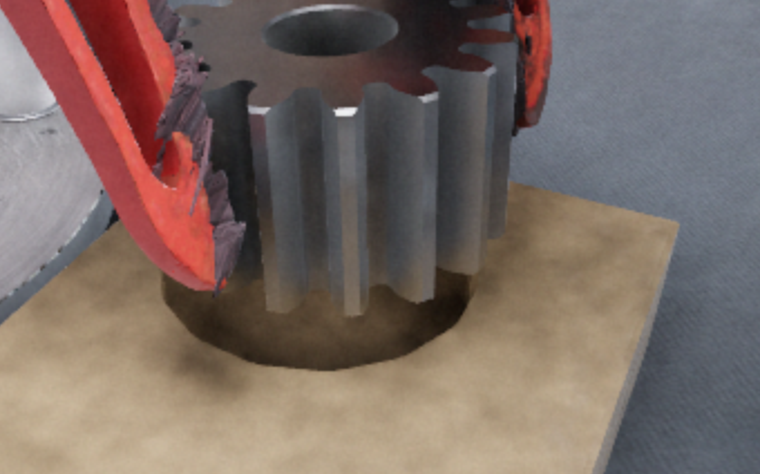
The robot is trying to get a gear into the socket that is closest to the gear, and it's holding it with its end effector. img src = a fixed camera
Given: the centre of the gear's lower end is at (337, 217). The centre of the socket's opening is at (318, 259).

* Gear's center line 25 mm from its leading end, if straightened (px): (339, 36)

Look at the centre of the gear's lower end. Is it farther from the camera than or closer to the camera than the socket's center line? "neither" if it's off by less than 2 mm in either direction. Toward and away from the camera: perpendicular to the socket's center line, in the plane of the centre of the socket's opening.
Closer
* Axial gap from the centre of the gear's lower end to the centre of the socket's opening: 9.8 mm
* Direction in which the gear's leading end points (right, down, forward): [0.06, 0.82, 0.56]

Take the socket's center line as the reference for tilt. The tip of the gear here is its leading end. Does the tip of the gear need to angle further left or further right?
Further left

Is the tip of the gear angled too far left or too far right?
Too far right
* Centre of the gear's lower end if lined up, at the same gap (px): (317, 200)

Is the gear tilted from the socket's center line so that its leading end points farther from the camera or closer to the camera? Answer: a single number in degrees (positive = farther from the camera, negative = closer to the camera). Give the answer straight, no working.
-3

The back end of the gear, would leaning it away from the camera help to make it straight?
No
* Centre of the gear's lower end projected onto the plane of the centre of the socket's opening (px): (337, 277)
